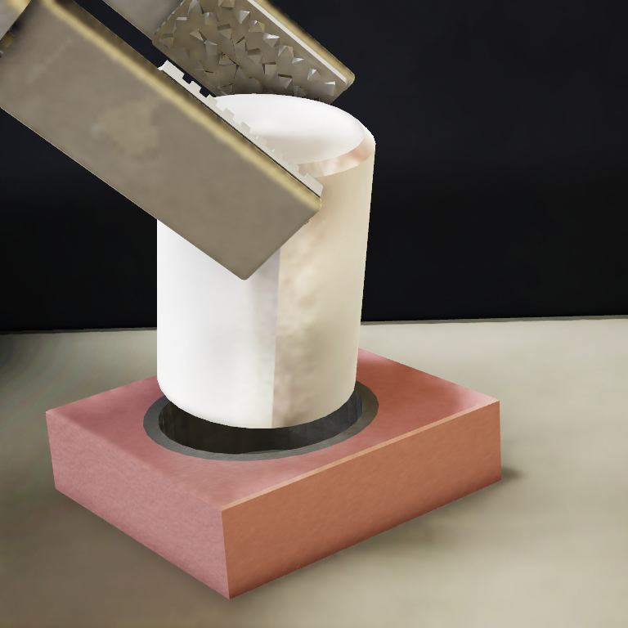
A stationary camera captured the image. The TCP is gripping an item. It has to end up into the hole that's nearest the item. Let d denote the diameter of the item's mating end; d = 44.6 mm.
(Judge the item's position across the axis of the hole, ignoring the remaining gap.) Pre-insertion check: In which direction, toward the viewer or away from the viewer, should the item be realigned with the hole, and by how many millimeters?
Toward the viewer, 1.0 mm
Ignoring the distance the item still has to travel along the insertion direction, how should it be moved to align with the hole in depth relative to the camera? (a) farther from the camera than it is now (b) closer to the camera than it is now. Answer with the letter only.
b
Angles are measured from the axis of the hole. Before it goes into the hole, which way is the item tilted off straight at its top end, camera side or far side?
Camera side
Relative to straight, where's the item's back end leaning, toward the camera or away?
It's leaning toward the camera.
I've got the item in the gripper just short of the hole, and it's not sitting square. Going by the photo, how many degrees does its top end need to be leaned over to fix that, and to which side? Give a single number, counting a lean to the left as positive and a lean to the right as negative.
6°
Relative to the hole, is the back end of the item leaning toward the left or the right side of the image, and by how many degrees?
Toward the right side, 6 degrees
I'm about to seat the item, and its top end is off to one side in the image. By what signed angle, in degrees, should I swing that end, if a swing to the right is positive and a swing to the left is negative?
-6°
